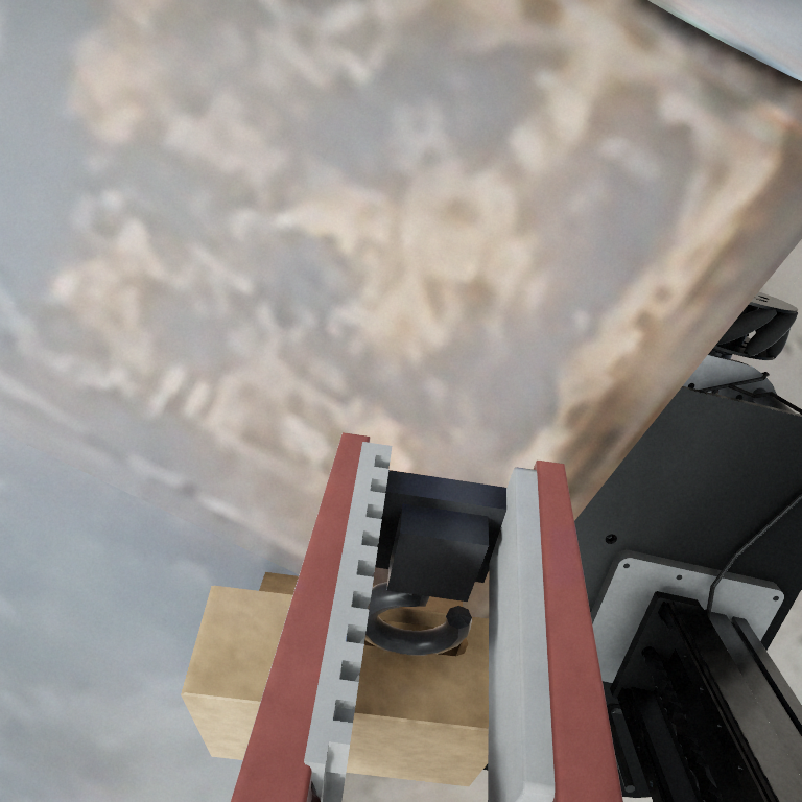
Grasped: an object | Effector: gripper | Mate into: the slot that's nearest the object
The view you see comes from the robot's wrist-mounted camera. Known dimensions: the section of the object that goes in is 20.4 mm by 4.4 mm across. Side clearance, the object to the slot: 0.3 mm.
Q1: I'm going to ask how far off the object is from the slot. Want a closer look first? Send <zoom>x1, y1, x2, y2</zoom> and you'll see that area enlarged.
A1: <zoom>250, 420, 540, 710</zoom>
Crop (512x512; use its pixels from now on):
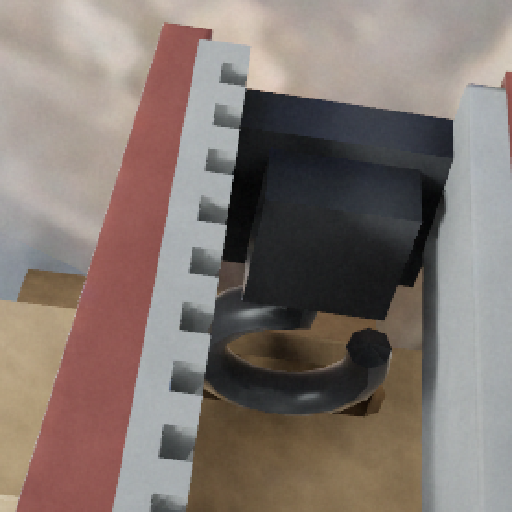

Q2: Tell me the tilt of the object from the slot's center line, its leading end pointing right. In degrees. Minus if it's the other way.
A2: -1

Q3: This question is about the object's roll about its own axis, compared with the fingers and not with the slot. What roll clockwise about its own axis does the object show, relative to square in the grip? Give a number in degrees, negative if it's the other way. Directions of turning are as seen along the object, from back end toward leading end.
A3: -1

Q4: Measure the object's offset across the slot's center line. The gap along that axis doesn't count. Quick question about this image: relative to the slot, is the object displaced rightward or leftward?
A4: It's displaced leftward.

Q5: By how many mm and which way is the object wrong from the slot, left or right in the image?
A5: 1.0 mm left

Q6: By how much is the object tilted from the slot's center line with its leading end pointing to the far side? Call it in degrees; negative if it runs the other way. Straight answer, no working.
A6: -8

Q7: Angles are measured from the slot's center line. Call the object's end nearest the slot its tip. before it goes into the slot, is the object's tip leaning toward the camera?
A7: yes

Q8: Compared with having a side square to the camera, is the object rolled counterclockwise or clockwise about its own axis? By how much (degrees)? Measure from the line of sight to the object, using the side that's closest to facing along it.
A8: 11° counterclockwise

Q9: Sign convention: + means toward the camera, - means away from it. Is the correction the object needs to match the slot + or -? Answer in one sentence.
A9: The correction is -.

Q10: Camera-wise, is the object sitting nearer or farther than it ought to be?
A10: nearer

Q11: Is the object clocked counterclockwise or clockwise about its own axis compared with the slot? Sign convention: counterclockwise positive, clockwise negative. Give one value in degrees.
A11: 0
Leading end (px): [271, 403]
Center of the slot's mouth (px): [286, 383]
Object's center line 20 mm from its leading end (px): [302, 295]
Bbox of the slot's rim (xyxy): [187, 351, 385, 416]
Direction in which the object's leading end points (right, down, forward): [-0.14, 0.73, 0.67]
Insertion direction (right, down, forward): [-0.09, 0.64, 0.77]
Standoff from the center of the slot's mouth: 2.3 mm
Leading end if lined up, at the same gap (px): [288, 375]
